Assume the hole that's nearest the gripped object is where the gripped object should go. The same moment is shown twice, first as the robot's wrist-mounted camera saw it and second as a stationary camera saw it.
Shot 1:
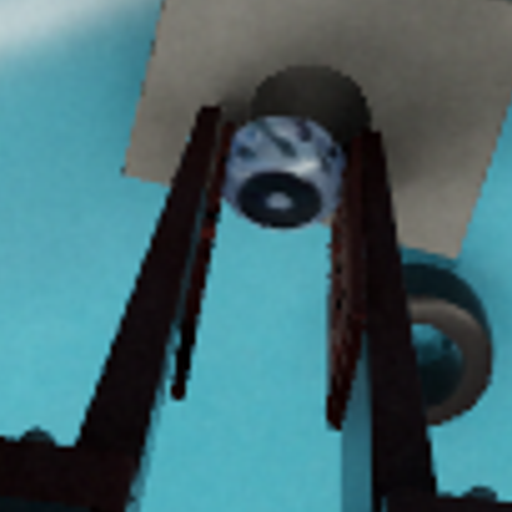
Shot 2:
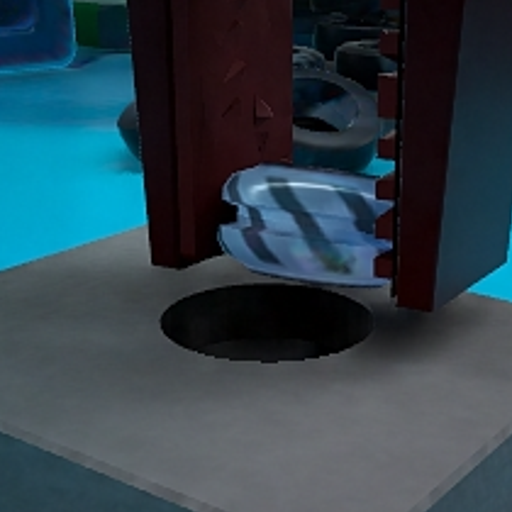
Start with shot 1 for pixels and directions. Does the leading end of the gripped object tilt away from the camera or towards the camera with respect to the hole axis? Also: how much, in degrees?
16° towards
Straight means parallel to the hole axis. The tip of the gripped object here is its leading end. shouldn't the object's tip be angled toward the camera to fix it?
no
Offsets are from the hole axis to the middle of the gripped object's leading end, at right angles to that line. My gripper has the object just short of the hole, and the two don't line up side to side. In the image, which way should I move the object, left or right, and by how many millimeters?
Right, 3.8 mm
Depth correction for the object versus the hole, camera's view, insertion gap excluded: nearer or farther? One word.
nearer
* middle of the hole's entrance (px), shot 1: (310, 119)
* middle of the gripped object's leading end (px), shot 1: (286, 147)
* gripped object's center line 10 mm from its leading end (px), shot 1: (280, 192)
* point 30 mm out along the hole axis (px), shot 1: (297, 223)
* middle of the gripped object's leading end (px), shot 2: (314, 278)
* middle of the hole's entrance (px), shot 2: (267, 319)
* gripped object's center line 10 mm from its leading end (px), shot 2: (326, 189)
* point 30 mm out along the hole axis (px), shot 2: (268, 43)
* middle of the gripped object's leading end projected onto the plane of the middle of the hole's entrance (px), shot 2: (314, 314)
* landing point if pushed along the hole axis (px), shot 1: (288, 134)
